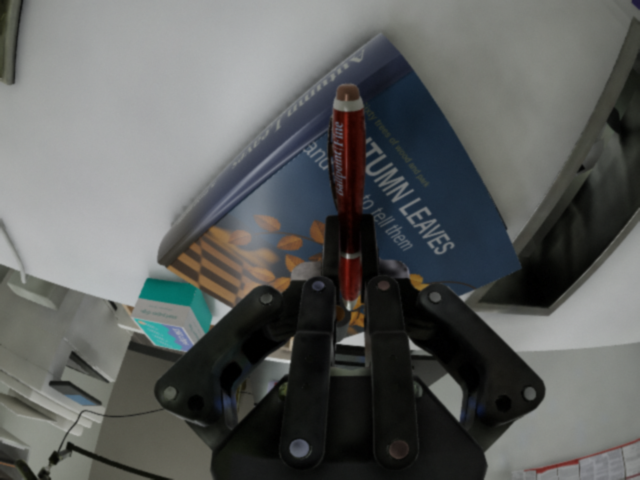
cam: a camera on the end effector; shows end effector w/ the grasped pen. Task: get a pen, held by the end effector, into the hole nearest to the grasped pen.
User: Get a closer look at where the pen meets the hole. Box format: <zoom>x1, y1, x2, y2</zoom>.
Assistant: <zoom>300, 260, 400, 360</zoom>
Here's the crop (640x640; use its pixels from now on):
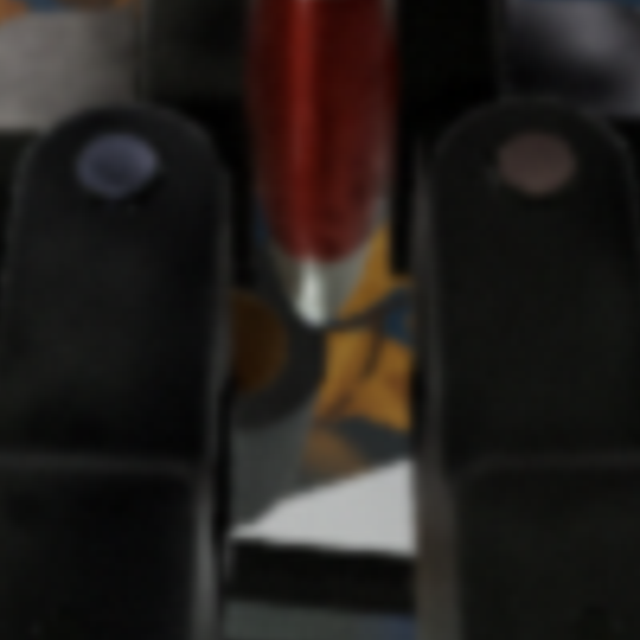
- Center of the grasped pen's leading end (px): (319, 308)
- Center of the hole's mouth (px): (226, 341)
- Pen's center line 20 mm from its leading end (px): (319, 189)
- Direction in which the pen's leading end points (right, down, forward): [0.07, 0.71, 0.70]
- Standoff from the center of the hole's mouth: 11.1 mm
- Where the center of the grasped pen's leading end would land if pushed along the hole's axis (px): (304, 364)
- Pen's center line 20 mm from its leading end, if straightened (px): (349, 195)

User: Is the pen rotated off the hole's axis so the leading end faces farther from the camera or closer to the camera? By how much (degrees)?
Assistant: 0°

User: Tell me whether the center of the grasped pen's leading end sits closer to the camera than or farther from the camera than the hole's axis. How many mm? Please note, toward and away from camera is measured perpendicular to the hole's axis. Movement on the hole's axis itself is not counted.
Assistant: 0.6 mm closer

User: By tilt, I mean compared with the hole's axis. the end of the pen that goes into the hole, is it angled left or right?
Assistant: right

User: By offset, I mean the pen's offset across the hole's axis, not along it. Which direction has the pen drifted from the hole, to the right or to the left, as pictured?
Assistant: It has drifted to the right.

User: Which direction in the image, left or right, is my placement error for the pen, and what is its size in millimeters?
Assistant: Right, 8.4 mm
